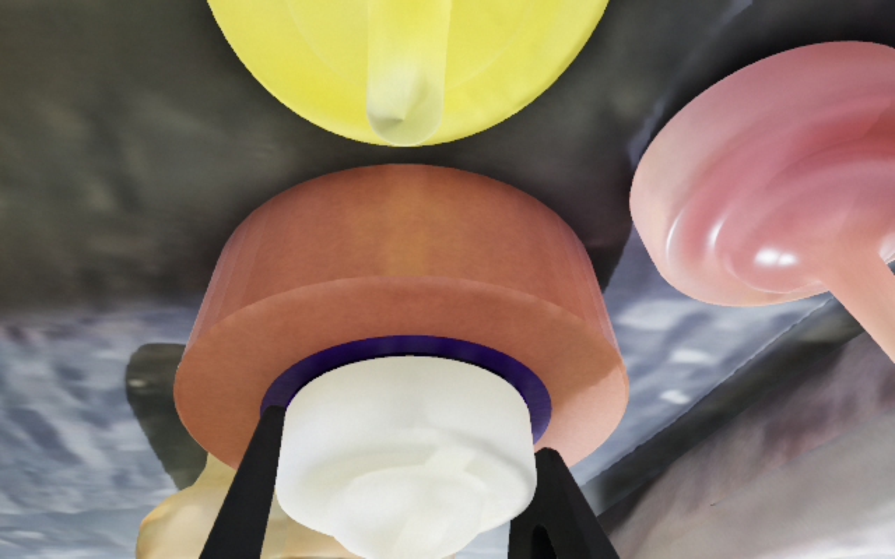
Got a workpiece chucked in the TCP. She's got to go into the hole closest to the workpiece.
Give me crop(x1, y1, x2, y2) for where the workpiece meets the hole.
crop(140, 79, 620, 559)
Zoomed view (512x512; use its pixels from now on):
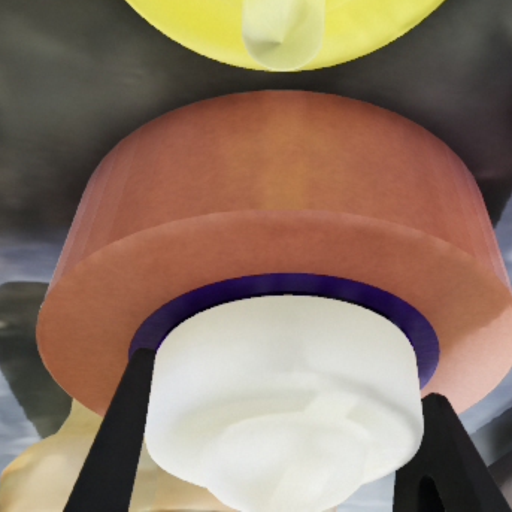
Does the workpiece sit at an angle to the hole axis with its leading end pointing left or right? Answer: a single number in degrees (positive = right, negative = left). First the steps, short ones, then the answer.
Leading end at (285, 369)
20 mm back along its center line: (285, 469)
If it were straight, that would be at (284, 468)
The difference has a component of 0.6 px right
At about 5.43 px/mm, that's 0.6 / 5.43 = 0.1 mm
Its back end leans asin(0.1 / 20) = 0° that way
=> 0
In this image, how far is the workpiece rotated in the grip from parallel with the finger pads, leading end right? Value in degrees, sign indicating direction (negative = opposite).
0
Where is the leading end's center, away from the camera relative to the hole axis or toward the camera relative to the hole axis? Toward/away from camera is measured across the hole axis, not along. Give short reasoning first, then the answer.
Leading end at (285, 369), hole at (286, 371)
Gap along the axis ≈ 1.0 mm
Pushed straight in, it lands at (286, 365)
Its miss has a component of 5.9 px toward the camera
Scale that way ≈ 2.28 px/mm
Offset = 5.9 / 2.28 = 2.6 mm
=> toward
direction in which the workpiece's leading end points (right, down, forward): [-0.04, -0.73, 0.68]
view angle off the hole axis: 62°
